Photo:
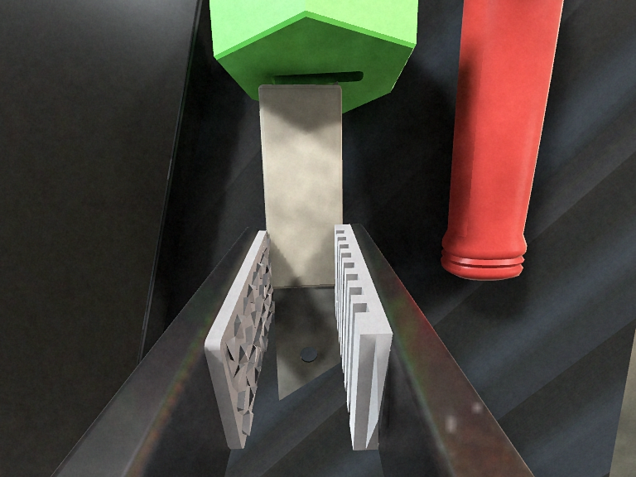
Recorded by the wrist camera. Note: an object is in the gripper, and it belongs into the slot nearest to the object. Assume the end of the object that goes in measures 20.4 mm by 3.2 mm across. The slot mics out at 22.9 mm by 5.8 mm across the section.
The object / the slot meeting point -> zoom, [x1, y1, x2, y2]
[140, 40, 500, 400]
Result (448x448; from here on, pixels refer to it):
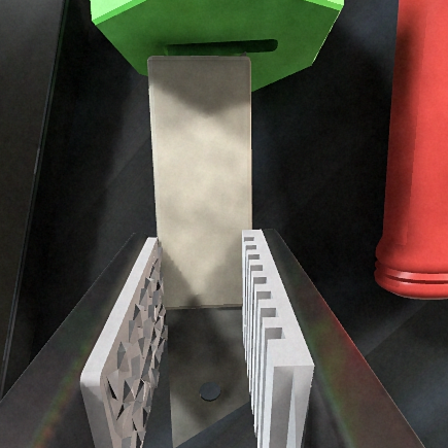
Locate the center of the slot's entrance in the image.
(219, 48)
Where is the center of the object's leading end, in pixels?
(201, 50)
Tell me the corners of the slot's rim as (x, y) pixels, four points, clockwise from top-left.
(159, 45), (279, 38), (276, 51), (166, 57)
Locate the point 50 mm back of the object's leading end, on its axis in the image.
(203, 301)
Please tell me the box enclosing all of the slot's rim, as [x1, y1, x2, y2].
[159, 38, 279, 57]
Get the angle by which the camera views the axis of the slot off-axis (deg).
68.5°
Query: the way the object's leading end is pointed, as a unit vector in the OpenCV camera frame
[0.00, -0.99, -0.17]
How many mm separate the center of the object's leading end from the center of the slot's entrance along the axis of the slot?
2 mm
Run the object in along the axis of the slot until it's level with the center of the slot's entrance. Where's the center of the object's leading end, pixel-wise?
(200, 41)
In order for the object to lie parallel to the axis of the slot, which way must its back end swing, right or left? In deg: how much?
right, 1.3°
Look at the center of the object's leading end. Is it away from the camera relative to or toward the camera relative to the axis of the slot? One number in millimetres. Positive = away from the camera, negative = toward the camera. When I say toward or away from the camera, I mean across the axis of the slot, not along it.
-3
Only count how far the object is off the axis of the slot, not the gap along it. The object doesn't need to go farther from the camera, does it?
Yes, it does.
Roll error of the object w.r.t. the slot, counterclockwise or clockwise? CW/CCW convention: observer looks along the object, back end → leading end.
clockwise
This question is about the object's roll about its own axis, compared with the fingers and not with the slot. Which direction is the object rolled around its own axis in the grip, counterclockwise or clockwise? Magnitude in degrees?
clockwise, 3.0°
